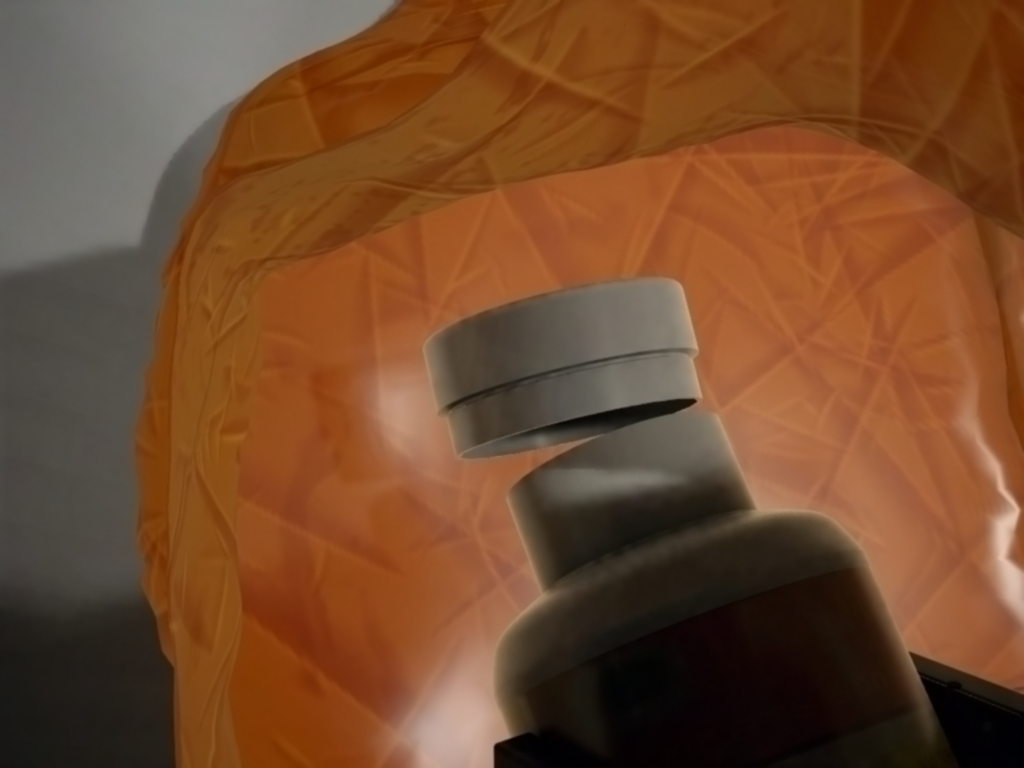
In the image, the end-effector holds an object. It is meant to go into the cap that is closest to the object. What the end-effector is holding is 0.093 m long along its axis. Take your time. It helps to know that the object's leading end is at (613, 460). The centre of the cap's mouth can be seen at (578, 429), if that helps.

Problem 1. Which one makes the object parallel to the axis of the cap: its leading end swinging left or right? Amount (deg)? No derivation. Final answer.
right, 8°
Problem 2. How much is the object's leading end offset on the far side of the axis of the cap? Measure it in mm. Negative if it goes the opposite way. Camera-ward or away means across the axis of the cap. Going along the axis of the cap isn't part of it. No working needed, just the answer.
-3.0
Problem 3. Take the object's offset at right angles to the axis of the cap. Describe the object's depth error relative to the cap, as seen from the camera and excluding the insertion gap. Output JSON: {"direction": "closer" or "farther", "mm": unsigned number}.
{"direction": "closer", "mm": 3.0}
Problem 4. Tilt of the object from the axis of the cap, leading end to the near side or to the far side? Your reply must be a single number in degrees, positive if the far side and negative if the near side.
+10
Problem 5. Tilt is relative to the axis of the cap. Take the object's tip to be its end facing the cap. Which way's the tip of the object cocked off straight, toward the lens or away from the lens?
Away
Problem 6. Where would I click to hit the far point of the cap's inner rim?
(582, 439)
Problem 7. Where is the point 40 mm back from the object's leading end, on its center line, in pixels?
(719, 727)
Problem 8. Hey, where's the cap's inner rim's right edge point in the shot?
(697, 401)
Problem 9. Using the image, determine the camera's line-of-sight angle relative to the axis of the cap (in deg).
85°
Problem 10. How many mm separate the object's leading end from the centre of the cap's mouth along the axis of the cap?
5.8 mm
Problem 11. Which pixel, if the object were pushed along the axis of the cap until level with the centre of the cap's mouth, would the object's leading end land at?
(603, 421)
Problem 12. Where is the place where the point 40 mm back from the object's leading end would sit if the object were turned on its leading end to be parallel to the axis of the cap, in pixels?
(680, 737)
